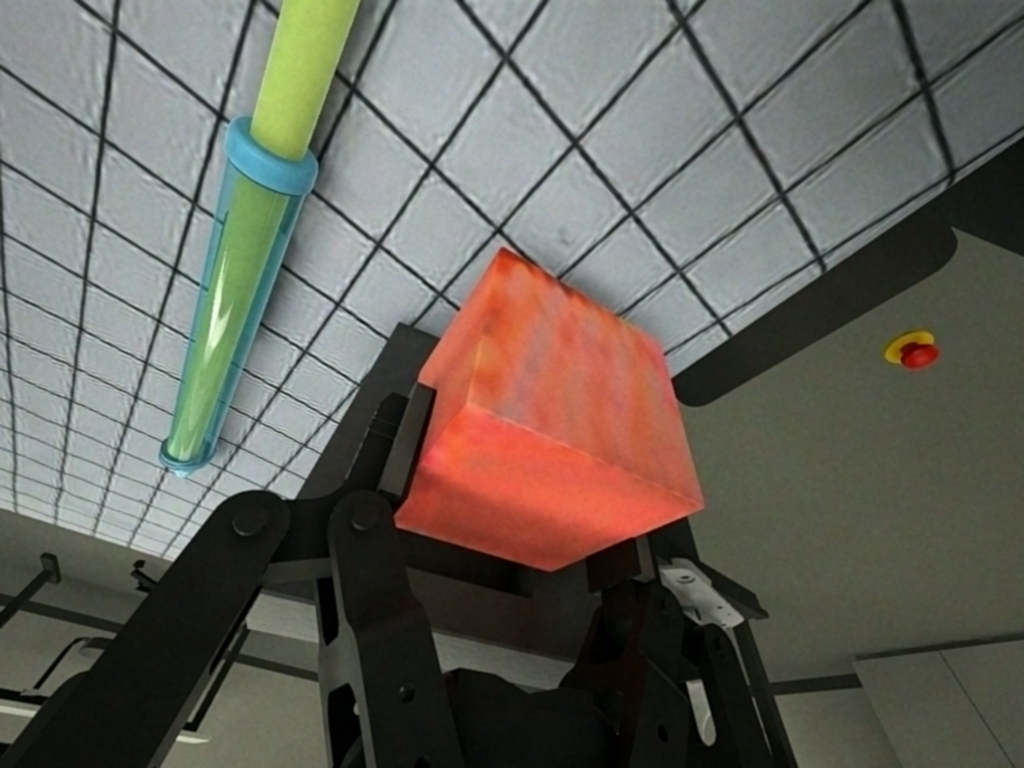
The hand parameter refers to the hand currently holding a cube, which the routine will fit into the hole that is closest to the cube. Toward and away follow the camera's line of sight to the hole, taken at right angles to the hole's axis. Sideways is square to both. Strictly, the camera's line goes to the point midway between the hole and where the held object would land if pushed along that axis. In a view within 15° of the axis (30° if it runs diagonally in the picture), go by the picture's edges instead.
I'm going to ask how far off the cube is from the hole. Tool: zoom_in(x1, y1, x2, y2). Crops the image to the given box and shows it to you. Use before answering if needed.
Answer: zoom_in(160, 250, 650, 740)
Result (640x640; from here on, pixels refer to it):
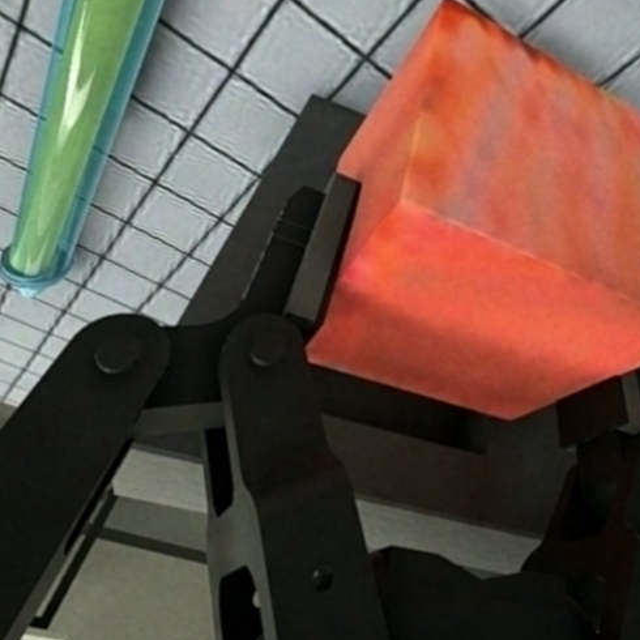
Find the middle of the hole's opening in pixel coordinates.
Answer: (388, 305)
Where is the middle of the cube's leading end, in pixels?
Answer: (419, 279)
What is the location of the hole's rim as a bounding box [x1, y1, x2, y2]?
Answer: [217, 188, 497, 457]
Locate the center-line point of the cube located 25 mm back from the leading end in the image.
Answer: (458, 241)
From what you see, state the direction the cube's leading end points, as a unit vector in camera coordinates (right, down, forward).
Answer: [-0.51, 0.58, 0.64]
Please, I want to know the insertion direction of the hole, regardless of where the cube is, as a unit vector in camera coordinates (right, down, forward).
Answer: [-0.40, 0.67, 0.63]
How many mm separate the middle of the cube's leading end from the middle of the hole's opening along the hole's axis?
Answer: 10.8 mm
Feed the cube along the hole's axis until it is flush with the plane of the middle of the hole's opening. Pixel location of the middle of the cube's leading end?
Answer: (407, 297)
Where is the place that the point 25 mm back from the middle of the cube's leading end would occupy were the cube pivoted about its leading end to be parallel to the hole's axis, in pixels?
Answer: (449, 233)
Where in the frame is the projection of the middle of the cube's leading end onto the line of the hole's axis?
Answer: (399, 288)
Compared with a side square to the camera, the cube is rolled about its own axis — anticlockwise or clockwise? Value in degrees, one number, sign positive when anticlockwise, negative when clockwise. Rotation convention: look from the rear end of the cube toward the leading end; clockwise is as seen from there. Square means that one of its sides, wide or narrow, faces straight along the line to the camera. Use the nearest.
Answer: 31
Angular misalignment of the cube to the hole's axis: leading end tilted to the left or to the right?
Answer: Left
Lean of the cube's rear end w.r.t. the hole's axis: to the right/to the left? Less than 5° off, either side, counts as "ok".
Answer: Right
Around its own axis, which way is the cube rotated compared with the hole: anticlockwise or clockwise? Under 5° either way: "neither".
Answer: neither
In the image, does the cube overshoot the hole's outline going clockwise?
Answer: No.
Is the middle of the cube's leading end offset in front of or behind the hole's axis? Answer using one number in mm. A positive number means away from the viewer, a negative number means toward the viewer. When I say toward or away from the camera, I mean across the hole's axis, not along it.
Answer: 6.8
